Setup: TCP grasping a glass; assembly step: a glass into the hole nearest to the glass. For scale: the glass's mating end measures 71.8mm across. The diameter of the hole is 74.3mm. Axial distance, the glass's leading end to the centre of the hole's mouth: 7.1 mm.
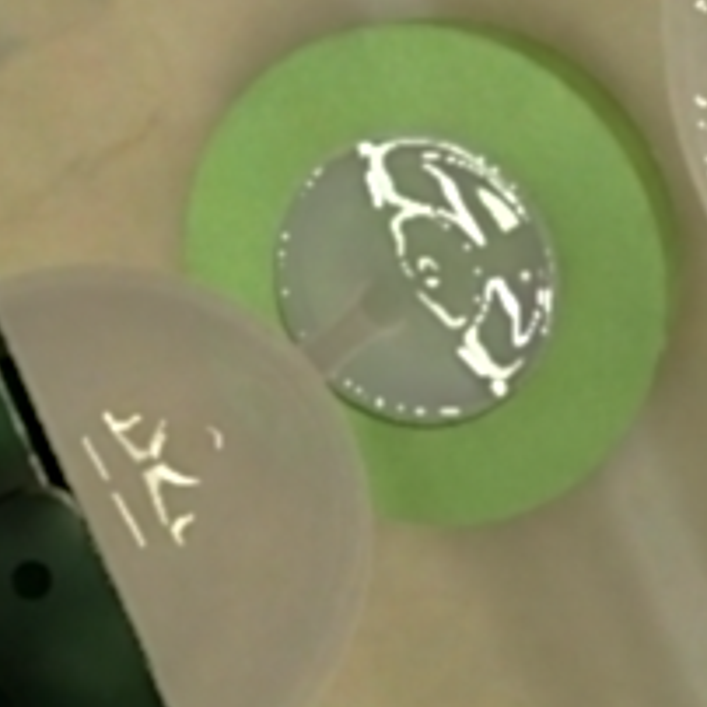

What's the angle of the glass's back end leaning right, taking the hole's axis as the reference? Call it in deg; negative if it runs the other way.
1
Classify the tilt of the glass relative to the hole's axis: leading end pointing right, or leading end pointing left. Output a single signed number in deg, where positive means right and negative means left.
-1
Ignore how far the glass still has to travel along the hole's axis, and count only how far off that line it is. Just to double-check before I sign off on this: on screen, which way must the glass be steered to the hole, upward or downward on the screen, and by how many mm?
Downward, 6 mm
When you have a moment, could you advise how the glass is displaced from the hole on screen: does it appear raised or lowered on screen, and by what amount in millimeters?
Raised, 6 mm
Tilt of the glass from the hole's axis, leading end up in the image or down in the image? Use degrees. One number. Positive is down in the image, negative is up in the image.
-1
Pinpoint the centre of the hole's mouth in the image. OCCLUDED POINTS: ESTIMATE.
(406, 288)
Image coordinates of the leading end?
(414, 277)
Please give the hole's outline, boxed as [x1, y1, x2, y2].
[273, 139, 551, 429]
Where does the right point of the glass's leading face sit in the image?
(559, 304)
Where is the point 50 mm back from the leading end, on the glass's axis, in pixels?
(336, 343)
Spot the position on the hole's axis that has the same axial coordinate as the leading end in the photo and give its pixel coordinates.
(396, 296)
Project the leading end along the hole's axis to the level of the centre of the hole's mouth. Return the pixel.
(424, 269)
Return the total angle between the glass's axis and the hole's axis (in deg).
1°
